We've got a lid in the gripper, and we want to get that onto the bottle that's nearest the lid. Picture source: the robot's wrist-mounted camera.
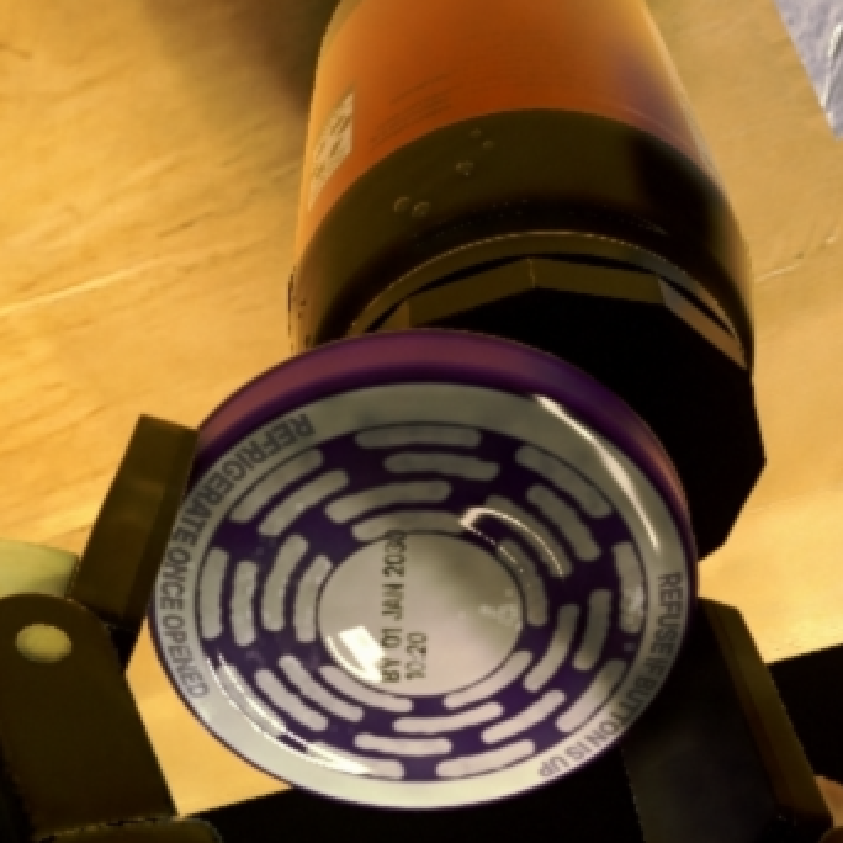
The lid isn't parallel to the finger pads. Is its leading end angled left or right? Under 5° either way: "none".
none
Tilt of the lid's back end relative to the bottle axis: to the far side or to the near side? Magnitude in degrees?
Near side, 11°
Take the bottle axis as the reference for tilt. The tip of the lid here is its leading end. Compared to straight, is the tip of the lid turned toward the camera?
No
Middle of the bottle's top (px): [539, 481]
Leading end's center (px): [418, 577]
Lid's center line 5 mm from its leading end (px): [419, 602]
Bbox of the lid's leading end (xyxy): [150, 326, 689, 769]
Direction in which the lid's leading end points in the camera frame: [0.01, -0.57, 0.82]
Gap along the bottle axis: 17.1 mm
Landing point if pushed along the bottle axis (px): [415, 486]
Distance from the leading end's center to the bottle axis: 16.6 mm
